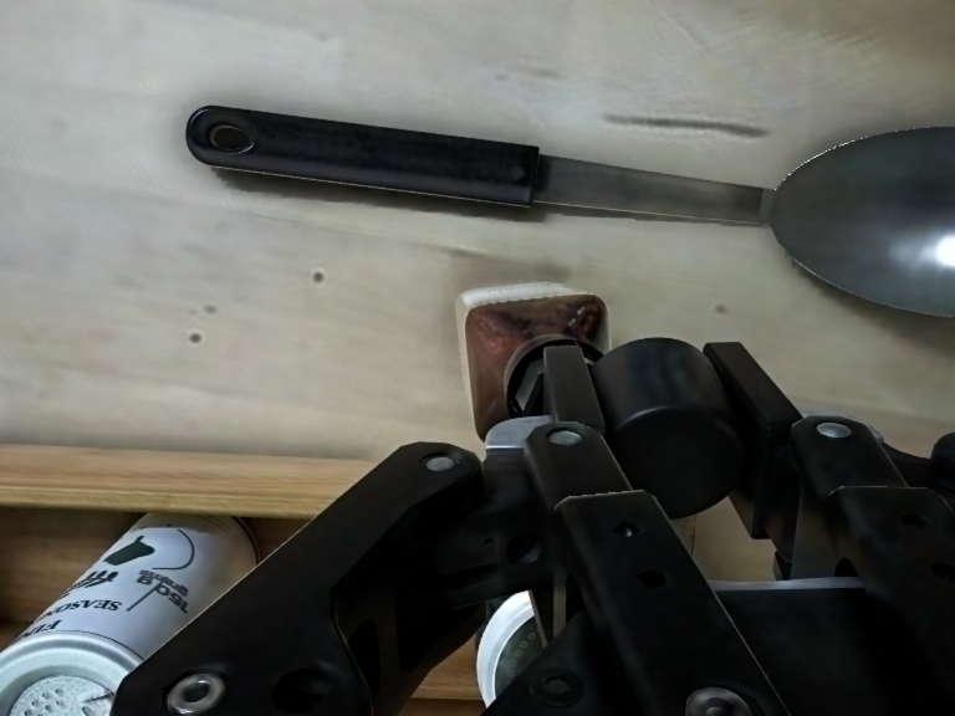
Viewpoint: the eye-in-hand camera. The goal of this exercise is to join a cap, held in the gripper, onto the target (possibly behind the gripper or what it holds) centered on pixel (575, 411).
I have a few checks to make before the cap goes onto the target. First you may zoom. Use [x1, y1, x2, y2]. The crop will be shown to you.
[510, 220, 830, 540]
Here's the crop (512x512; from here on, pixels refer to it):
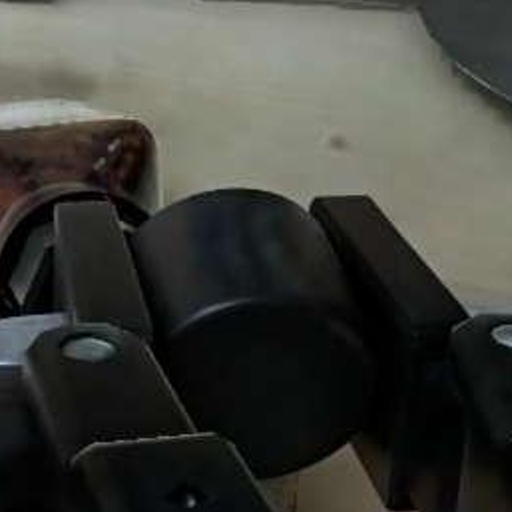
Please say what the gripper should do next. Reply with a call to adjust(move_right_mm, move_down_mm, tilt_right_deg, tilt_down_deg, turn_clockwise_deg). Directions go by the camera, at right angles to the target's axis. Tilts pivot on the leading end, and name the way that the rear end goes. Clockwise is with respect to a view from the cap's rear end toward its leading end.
adjust(-11.2, 6.1, 1, -28, 0)
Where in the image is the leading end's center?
[221, 279]
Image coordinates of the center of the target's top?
[105, 306]
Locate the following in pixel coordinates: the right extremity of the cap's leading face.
[331, 279]
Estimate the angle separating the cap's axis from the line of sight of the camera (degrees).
40
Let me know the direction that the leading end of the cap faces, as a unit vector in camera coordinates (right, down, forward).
[-0.03, -0.59, 0.81]
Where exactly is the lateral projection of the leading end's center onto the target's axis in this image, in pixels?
[126, 331]
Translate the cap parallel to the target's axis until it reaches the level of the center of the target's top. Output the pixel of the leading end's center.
[192, 258]
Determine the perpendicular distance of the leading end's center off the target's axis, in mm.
12.8
